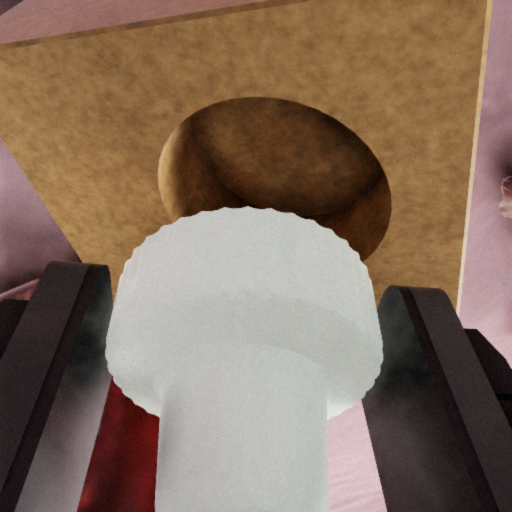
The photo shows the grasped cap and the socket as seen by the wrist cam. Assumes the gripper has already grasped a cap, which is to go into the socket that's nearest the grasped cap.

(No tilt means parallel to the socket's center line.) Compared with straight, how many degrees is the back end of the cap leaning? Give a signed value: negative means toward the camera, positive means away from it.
-4.5°

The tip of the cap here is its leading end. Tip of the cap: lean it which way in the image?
Right

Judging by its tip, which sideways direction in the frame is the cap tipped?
Left

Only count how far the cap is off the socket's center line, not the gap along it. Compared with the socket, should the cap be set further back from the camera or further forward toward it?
Further forward
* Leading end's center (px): (246, 299)
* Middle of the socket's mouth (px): (269, 205)
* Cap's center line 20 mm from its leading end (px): (243, 417)
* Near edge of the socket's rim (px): (301, 103)
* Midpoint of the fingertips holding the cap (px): (246, 345)
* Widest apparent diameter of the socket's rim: 238 px
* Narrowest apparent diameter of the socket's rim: 180 px
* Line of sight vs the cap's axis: 50.2°
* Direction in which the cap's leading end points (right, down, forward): [0.00, -0.71, 0.71]
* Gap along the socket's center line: 17.1 mm
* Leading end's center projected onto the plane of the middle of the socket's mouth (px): (268, 227)
